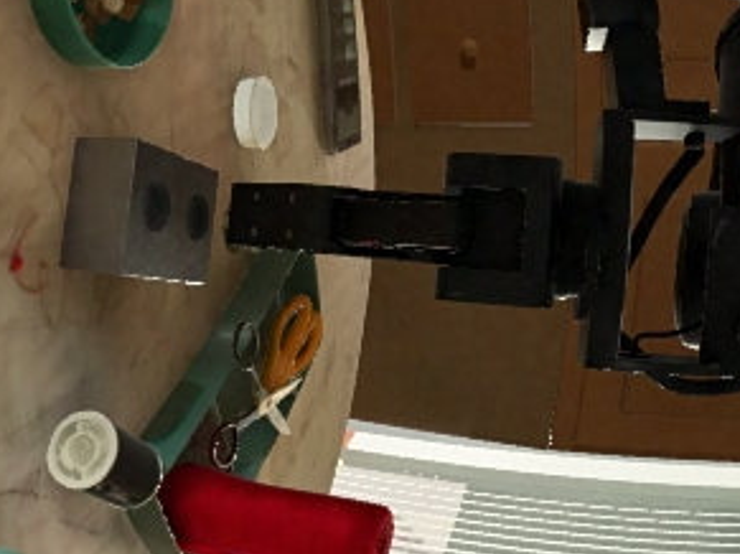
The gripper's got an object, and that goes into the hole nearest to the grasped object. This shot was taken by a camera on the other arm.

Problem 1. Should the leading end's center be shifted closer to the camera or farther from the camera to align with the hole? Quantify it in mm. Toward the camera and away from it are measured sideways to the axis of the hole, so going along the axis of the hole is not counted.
Unclear from this view: somewhere between 3.0 mm closer and 8.0 mm farther. I'd look again from closer, or from another side.
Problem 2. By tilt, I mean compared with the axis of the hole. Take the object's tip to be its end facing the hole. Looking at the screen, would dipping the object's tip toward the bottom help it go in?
No
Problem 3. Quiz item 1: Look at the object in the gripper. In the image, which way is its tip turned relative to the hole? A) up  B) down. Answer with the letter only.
B
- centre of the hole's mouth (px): (198, 217)
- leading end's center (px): (230, 231)
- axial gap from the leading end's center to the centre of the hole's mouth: 17.2 mm
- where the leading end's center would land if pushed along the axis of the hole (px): (196, 229)
